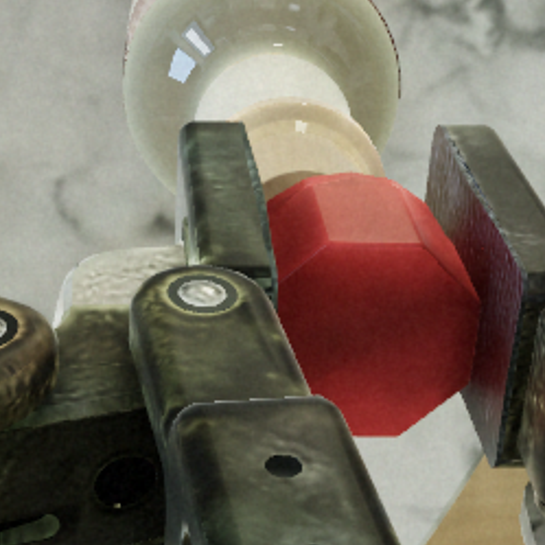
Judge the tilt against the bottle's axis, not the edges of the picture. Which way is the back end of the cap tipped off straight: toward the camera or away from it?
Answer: The back end is tipped away from the camera.
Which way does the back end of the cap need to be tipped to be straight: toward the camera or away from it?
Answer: The back end needs to be tipped toward the camera.
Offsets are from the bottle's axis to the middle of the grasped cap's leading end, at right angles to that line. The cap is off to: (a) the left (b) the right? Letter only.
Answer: b
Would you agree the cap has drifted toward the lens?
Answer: Yes
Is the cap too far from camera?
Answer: No
